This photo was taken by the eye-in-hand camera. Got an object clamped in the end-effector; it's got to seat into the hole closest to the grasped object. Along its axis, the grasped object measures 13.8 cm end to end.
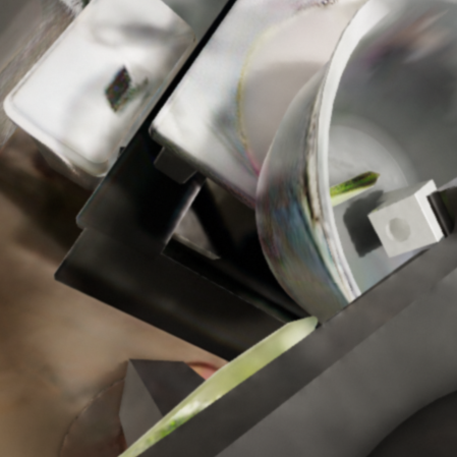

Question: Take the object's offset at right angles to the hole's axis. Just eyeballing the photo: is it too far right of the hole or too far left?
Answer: It's too far right.
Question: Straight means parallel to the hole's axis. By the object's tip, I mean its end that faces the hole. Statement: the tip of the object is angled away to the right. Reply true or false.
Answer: true
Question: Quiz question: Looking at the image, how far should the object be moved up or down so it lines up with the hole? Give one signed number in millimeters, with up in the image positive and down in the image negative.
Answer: +3.9 mm
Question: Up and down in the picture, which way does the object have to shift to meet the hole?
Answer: Up
